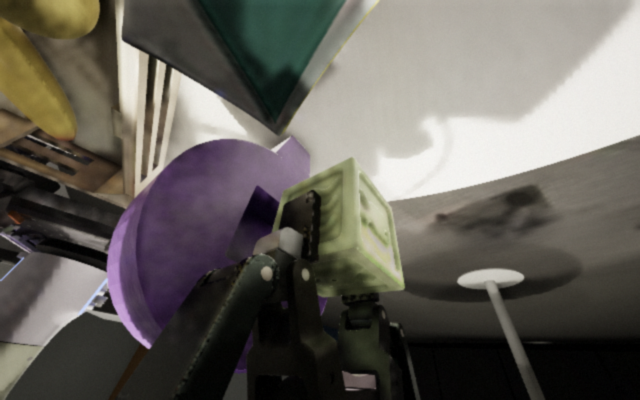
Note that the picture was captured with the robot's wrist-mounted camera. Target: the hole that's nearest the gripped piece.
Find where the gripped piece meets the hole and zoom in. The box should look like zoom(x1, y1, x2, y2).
zoom(160, 120, 440, 400)
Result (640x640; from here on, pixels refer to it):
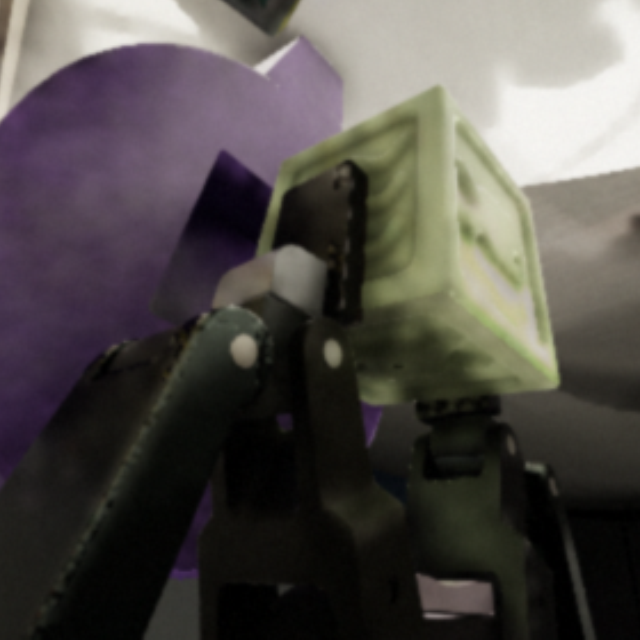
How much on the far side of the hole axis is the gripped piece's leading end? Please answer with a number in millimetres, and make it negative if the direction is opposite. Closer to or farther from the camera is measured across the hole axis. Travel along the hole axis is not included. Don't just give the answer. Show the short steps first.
Leading end at (325, 282), hole at (260, 265)
Gap along the axis ≈ 19.5 mm
Pushed straight in, it lands at (278, 294)
Its miss has a component of 10.0 px away from the camera
Scale that way ≈ 2.4 px/mm
Offset = 10.0 / 2.4 = 4.2 mm
Final answer: 4.2
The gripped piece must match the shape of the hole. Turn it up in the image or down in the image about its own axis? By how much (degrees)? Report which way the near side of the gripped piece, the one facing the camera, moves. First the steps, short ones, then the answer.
Across its leading end, its midline runs from (309, 379) to (337, 207)
Matched to the hole, that would run from (306, 378) to (339, 208)
So it's rolled about 2° down in the image
Final answer: up, 2 degrees
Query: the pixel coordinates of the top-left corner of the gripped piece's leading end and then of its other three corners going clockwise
(279, 159), (384, 245), (372, 407), (227, 342)
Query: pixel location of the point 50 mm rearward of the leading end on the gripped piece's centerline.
(485, 236)
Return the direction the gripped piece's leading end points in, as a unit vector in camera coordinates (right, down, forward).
[-0.80, 0.32, 0.51]
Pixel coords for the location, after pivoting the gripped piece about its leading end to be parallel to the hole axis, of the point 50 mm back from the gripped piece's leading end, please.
(485, 239)
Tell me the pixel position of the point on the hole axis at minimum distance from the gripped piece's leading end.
(306, 250)
